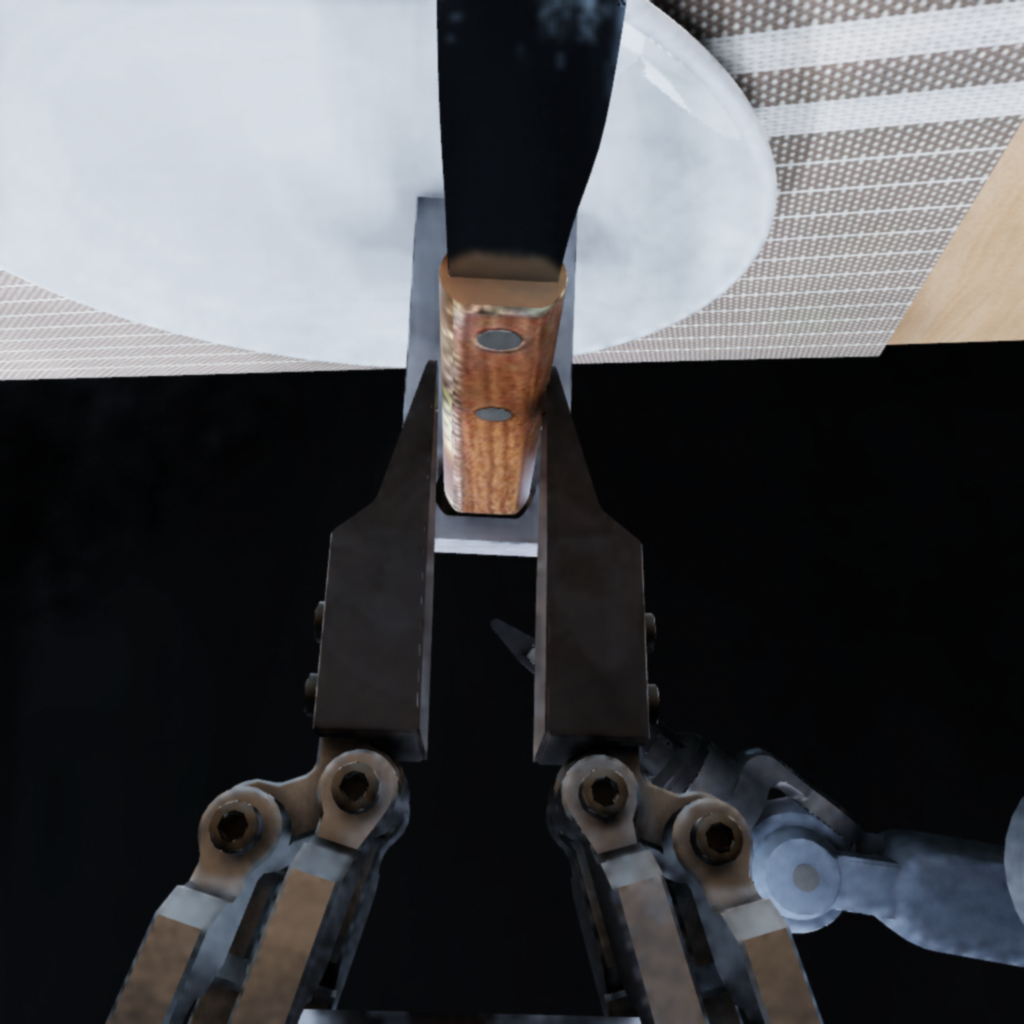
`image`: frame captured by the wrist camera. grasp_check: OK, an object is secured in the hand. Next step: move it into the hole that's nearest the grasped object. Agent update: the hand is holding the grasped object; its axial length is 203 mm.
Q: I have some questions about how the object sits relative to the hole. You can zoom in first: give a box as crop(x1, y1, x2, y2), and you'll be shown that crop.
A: crop(390, 400, 590, 600)
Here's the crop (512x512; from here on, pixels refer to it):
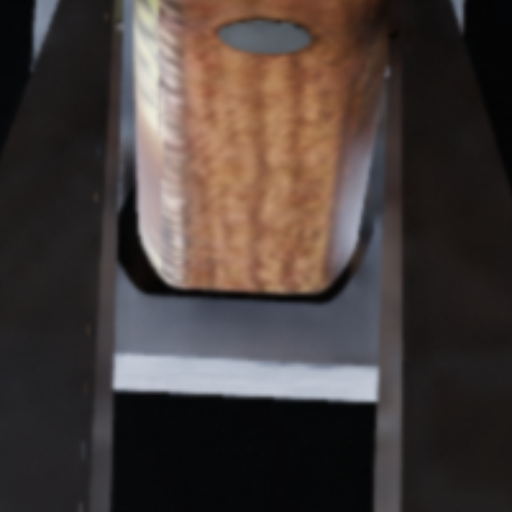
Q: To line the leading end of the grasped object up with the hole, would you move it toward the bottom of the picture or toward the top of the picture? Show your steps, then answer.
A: Leading end at [247, 231], hole at [239, 205]
Gap along the axis ≈ 2.1 mm
Pushed straight in, it lands at [246, 234]
Its miss has a component of 29.2 px toward the bottom of the picture
Scale that way ≈ 10.82 px/mm
Offset = 29.2 / 10.82 = 2.7 mm
Final answer: Up
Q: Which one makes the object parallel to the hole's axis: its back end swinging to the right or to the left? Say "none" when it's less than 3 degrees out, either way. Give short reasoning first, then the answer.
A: Leading end at [247, 231]
50 mm back along its center line: [263, 33]
If it were straight, that would be at [274, 115]
The difference has a component of 10.5 px to the left
At about 14.74 px/mm, that's 10.5 / 14.74 = 0.7 mm
Its back end leans asin(0.7 / 50) = 1° that way, so its leading end points to the right
Final answer: none
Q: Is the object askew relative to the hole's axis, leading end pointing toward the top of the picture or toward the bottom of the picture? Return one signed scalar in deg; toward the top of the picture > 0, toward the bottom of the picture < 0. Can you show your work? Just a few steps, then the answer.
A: Leading end at [247, 231]
50 mm back along its center line: [263, 33]
If it were straight, that would be at [274, 115]
The difference has a component of 82.8 px toward the top of the picture
At about 14.43 px/mm, that's 82.8 / 14.43 = 5.7 mm
Its back end leans asin(5.7 / 50) = 7° that way, so its leading end points toward the bottom of the picture
Final answer: -7
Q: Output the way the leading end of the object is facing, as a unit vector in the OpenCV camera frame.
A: [-0.05, 0.24, 0.97]
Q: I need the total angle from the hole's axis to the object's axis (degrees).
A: 7
